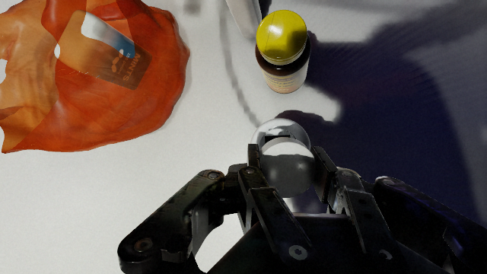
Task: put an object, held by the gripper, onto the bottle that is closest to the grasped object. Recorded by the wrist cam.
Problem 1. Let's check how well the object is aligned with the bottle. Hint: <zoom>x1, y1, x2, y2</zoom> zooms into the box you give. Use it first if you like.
<zoom>220, 70, 350, 200</zoom>
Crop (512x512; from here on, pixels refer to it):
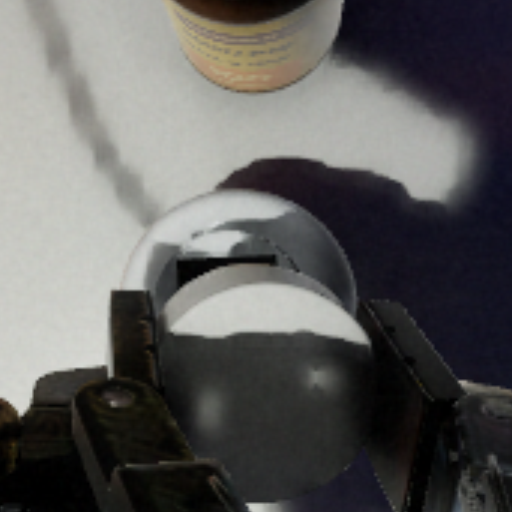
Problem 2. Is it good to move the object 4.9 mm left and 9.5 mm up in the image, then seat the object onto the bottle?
No. Tilt the object's back end 11° left and 18° up in the image, pivoting on its leading end. Then make that move, and push it straight on.
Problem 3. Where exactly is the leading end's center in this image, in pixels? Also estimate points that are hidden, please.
(246, 360)
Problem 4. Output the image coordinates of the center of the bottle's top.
(228, 306)
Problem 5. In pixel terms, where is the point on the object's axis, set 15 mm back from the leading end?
(261, 393)
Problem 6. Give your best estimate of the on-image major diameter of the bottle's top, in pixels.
154 px
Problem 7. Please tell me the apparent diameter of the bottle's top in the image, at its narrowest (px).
150 px
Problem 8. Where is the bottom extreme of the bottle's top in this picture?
(228, 383)
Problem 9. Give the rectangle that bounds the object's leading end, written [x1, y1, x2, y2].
[145, 263, 346, 451]
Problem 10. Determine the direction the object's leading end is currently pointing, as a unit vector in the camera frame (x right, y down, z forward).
[0.00, -0.27, 0.96]
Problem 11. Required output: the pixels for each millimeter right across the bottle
4.8
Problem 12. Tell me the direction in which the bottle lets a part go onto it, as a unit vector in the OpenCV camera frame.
[0.20, 0.04, 0.98]
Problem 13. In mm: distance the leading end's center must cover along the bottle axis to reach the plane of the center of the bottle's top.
Unclear from nearly end-on: probably 21 to 42 mm. A look from the side would settle it.
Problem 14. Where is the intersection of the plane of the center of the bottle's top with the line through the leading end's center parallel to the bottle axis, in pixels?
(252, 352)
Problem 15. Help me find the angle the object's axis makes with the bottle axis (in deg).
22°
